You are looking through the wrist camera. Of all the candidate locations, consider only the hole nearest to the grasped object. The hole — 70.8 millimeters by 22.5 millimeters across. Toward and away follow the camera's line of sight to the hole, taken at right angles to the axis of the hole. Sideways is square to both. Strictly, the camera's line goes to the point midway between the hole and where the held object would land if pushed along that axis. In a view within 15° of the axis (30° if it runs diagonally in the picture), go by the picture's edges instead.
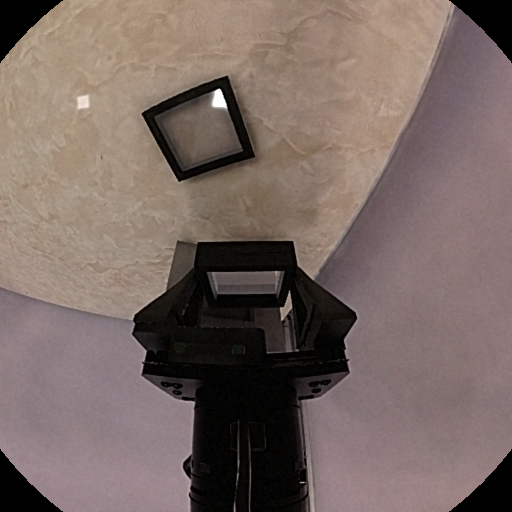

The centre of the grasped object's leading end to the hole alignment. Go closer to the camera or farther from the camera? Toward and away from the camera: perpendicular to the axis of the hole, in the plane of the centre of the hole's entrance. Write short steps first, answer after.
Leading end at (246,298), hole at (220,307)
Gap along the axis ≈ 20.9 mm
Pushed straight in, it lands at (240,307)
Its miss has a component of 9.7 px farther from the camera
Scale that way ≈ 0.84 px/mm
Offset = 9.7 / 0.84 = 11.5 mm
So: closer
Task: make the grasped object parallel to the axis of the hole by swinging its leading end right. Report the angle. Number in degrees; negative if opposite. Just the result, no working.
-16
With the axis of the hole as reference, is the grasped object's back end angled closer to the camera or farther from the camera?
closer
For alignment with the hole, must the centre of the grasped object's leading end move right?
no
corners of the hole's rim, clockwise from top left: (186,292), (253,302), (254,321), (184,312)
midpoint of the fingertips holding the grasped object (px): (246,269)
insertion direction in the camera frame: [-0.36, 0.62, 0.70]
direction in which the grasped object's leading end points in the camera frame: [-0.02, 0.61, 0.79]
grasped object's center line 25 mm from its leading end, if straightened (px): (256,284)
